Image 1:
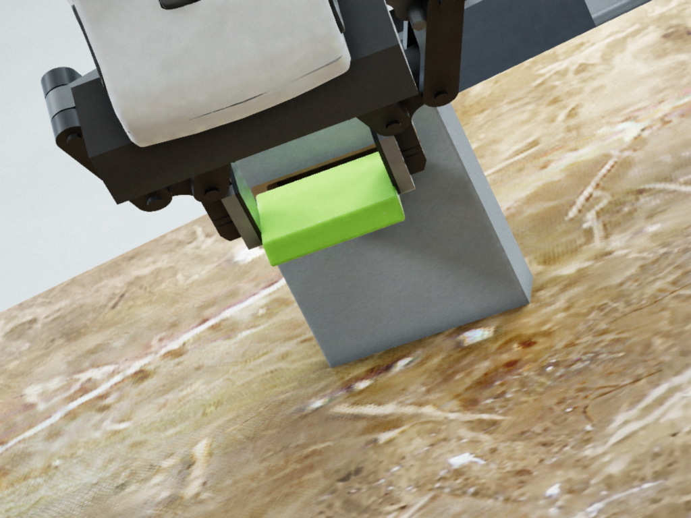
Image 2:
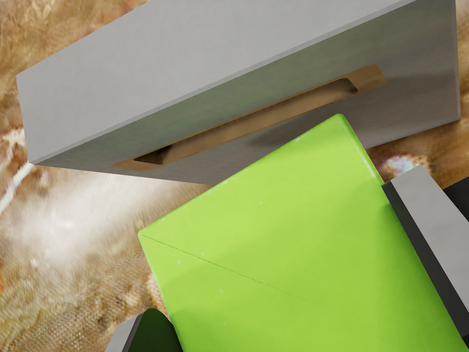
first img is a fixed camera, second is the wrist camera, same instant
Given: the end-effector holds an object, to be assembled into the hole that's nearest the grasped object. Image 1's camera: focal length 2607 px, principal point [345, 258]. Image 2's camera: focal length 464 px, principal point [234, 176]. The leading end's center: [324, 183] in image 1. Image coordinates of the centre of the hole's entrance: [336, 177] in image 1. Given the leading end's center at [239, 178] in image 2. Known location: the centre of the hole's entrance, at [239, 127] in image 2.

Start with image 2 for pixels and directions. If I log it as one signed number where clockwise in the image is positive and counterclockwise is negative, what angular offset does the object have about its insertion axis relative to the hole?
4.9°
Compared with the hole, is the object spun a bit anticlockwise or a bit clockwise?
clockwise
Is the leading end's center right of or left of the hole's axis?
left
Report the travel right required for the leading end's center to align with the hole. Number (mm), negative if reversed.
2.6
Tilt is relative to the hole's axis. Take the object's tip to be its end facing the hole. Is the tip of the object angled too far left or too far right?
Too far left
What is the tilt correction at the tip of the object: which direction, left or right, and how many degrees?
Right, 11.3°
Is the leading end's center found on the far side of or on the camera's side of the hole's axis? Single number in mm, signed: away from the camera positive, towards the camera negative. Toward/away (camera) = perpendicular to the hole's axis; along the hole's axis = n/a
-3.5
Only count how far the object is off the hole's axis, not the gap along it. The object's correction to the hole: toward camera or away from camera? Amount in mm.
Away from camera, 3.5 mm.
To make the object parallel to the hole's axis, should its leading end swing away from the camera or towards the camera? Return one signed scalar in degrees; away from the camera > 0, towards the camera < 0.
-8.0
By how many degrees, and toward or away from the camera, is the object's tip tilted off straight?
8.0 degrees, away from the camera.
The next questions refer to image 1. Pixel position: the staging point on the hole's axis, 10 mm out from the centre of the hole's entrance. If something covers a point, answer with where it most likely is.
[332, 190]
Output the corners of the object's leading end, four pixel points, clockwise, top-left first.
[254, 194], [384, 148], [393, 172], [264, 218]
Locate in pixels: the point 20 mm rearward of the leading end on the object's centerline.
[327, 203]
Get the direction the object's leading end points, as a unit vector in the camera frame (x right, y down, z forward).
[-0.07, -0.36, 0.93]
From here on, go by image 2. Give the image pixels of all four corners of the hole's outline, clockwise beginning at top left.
[130, 160], [346, 76], [359, 91], [161, 165]
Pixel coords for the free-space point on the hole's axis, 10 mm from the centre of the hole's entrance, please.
[250, 171]
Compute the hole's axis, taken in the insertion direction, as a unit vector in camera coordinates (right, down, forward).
[-0.23, -0.96, 0.19]
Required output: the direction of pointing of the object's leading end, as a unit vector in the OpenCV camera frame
[-0.40, -0.86, 0.32]
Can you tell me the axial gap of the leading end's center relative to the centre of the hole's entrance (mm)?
11.6
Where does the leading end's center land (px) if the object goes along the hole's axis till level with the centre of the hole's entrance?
[226, 125]
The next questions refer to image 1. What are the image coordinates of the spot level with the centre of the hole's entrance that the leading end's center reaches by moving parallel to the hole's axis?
[328, 168]
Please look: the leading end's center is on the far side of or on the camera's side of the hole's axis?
camera's side
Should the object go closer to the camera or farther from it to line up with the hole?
Farther
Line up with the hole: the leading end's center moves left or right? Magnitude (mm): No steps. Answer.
3.4 mm right
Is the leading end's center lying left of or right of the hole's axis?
left
